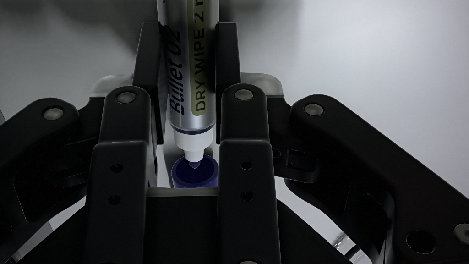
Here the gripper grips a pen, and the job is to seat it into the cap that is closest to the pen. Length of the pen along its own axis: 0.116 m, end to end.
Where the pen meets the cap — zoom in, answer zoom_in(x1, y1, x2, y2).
zoom_in(160, 120, 260, 220)
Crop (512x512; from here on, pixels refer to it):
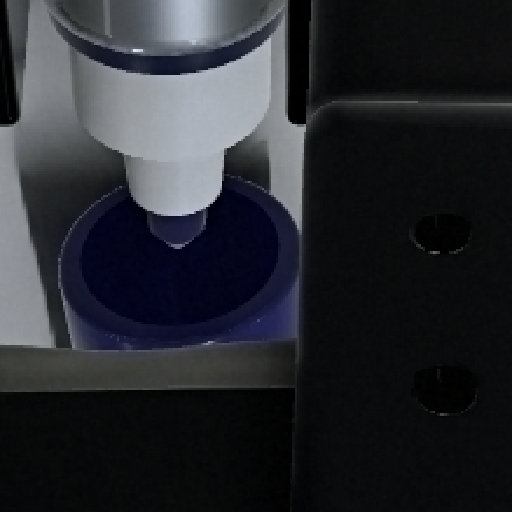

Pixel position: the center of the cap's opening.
[179, 252]

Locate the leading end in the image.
[178, 249]

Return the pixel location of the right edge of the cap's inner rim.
[278, 238]

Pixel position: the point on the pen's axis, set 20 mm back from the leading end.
[170, 52]

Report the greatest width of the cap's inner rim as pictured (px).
201 px

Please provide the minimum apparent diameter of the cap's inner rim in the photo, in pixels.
141 px

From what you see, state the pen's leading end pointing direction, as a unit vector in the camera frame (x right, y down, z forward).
[-0.02, 0.75, 0.66]

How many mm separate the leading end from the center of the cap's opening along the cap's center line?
0.7 mm

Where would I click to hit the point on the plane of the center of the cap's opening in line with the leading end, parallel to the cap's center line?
[179, 256]

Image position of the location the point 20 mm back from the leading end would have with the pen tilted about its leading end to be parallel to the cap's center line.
[150, 53]

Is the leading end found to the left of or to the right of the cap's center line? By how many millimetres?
left, 0.1 mm

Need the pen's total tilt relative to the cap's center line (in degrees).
4.1°
